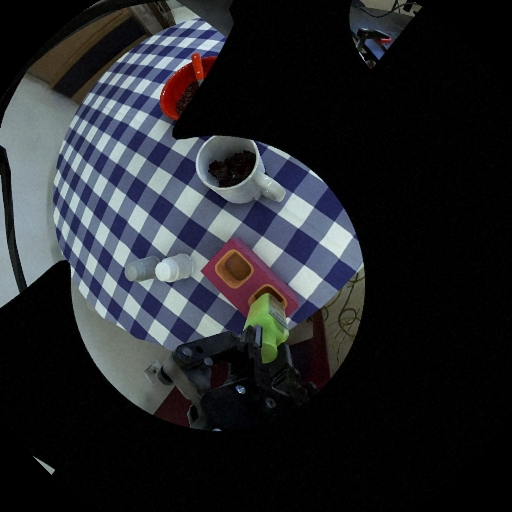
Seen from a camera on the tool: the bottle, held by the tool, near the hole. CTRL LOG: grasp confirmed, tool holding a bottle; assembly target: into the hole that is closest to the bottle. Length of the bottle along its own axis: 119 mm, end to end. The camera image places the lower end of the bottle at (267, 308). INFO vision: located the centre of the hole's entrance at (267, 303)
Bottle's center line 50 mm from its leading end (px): (266, 324)

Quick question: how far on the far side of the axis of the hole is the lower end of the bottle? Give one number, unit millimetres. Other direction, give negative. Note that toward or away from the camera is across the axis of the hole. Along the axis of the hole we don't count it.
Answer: 7.5

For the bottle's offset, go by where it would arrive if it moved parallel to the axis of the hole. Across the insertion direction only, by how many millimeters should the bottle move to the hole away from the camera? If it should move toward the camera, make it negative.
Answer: -7.5 mm

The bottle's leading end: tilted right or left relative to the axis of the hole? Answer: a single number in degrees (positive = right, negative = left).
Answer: -4

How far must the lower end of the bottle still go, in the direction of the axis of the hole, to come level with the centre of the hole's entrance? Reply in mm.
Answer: Hard to tell at this size: roughly 0 to 29 mm. A closer look would help.
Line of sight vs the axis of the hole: 19°
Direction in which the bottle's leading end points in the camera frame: [0.06, -0.11, 0.99]

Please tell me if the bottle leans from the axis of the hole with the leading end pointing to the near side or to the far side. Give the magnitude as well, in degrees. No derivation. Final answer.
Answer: 0°
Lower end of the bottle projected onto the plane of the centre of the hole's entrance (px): (267, 308)
